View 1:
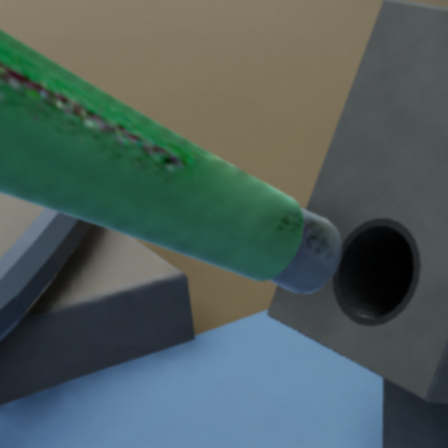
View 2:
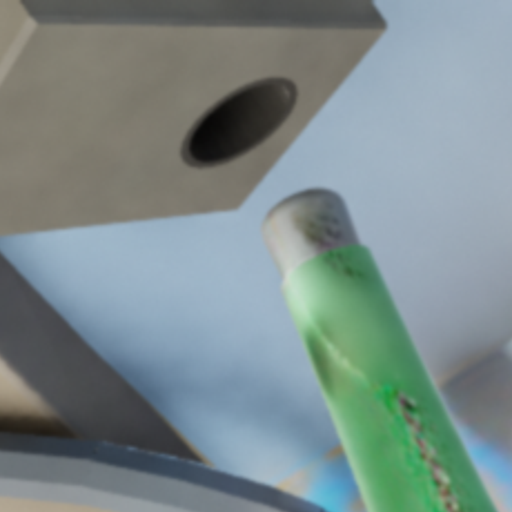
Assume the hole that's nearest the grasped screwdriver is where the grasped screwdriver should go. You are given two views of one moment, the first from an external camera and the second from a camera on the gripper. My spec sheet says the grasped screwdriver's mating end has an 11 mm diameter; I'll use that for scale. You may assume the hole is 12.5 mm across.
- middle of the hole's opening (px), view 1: (374, 271)
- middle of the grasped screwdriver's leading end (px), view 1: (319, 259)
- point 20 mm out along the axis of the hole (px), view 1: (269, 241)
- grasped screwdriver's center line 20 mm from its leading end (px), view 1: (186, 200)
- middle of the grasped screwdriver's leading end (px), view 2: (297, 205)
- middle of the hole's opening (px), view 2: (239, 123)
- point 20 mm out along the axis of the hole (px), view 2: (334, 271)
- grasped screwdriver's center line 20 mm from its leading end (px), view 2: (370, 370)
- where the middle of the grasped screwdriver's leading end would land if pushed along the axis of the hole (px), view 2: (243, 122)
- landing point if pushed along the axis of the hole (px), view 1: (375, 275)
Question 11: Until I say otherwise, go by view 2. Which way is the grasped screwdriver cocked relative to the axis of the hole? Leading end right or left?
right
